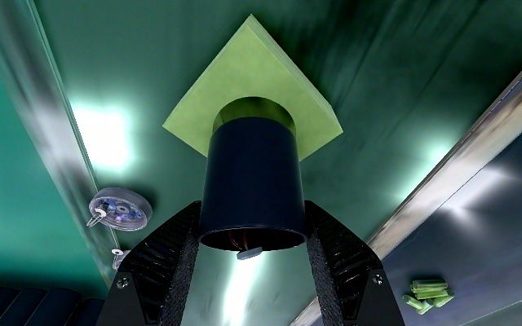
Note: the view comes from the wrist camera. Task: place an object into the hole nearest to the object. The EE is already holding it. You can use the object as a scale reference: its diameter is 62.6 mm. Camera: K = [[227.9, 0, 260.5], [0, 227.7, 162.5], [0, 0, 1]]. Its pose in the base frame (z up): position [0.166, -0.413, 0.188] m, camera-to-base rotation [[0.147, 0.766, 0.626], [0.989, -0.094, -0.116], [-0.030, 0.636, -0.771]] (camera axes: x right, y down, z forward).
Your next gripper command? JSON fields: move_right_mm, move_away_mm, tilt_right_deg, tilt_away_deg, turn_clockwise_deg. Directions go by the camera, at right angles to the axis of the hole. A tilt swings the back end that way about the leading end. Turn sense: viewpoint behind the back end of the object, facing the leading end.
{"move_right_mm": 0.2, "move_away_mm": -0.7, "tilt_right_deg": -4, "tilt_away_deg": -19, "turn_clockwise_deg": 0}
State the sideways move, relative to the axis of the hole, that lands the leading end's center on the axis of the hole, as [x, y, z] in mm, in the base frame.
[-0.6, 0.3, 0.0]
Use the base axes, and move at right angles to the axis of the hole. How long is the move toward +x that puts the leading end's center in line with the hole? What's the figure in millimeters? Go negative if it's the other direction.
-0.6
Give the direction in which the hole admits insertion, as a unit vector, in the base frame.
[0.00, 0.00, -1.00]
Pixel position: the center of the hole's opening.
(254, 136)
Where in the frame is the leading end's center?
(253, 144)
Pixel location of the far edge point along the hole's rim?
(251, 167)
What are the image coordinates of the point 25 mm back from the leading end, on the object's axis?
(253, 174)
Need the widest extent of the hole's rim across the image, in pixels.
84 px
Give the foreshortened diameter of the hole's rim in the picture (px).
71 px
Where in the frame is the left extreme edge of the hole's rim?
(212, 132)
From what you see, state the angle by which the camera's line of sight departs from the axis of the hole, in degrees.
33°
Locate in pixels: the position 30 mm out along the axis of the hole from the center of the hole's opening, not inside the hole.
(251, 161)
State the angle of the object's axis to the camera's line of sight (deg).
54°
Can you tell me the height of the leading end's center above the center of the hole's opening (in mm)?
10.2 mm
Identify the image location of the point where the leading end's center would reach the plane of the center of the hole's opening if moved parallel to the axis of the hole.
(254, 137)
